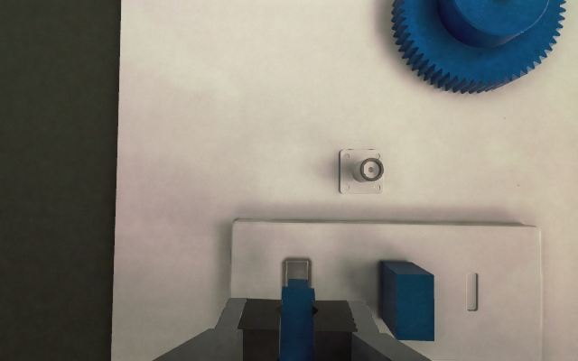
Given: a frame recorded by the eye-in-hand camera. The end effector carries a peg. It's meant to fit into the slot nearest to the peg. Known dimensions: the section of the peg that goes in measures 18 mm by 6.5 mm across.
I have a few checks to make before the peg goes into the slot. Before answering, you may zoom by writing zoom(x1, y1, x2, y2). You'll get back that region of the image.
zoom(230, 181, 410, 361)
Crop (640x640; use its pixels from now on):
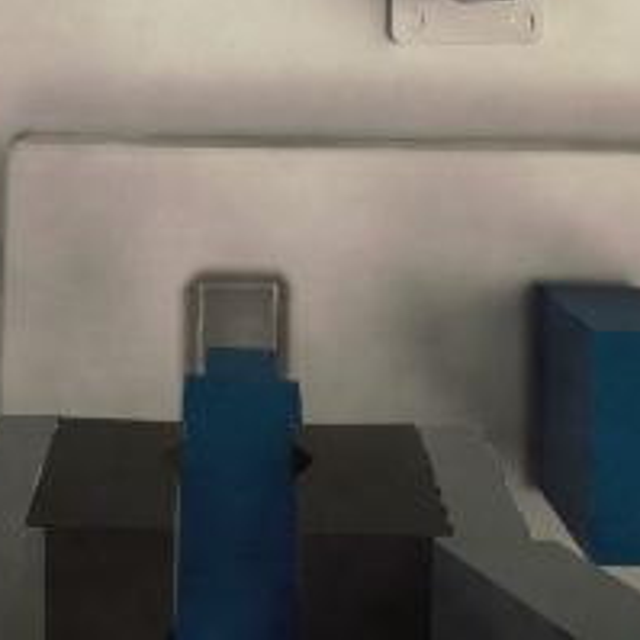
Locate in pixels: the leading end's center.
(241, 441)
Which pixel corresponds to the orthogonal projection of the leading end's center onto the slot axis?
(239, 441)
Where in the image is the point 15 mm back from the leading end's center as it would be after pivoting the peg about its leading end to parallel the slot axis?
(243, 518)
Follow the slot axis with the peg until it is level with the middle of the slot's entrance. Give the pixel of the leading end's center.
(238, 379)
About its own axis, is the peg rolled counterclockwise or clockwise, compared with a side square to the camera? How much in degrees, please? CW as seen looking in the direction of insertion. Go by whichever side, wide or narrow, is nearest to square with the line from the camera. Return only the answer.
0 deg
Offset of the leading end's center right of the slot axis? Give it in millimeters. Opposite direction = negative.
0
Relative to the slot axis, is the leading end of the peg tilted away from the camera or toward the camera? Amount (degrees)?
7 deg toward
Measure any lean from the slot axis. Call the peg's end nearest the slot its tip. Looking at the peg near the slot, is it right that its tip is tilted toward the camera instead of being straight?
Yes
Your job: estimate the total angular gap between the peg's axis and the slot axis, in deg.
7
